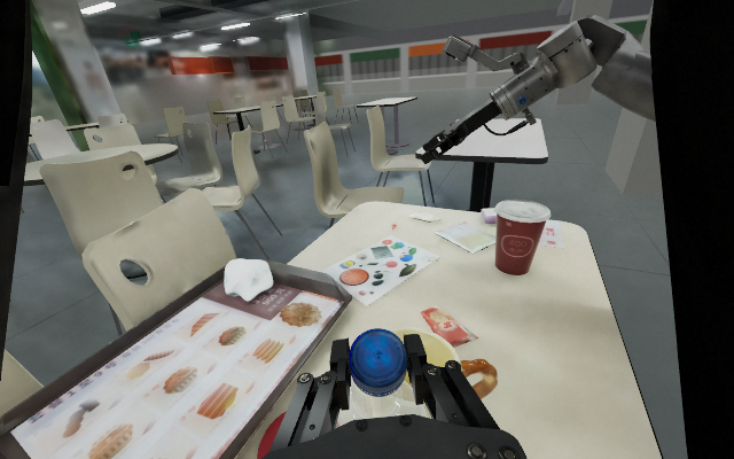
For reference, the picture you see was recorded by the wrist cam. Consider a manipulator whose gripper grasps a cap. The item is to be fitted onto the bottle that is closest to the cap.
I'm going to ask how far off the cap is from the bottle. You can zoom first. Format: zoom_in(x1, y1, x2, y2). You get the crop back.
zoom_in(340, 310, 460, 430)
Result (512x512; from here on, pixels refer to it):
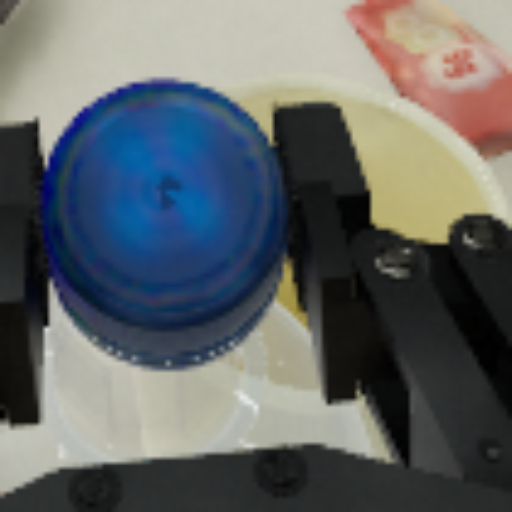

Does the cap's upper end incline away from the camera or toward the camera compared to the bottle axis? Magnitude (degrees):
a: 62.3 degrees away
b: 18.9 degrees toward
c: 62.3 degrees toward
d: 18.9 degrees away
b

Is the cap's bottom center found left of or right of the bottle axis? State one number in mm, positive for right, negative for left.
3.5

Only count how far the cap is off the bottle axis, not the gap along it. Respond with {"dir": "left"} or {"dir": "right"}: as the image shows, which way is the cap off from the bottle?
{"dir": "right"}

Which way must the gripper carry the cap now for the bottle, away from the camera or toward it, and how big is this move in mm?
Toward the camera, 2.3 mm.

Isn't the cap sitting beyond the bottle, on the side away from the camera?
Yes
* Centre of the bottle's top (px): x=142, y=289
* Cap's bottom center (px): x=165, y=242
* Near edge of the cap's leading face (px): x=175, y=372
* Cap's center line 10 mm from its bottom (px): x=164, y=213
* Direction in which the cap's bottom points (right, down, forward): [0.04, 0.70, 0.72]
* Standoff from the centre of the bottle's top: 5.9 mm
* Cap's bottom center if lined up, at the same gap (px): x=140, y=259
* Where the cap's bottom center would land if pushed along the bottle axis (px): x=167, y=272
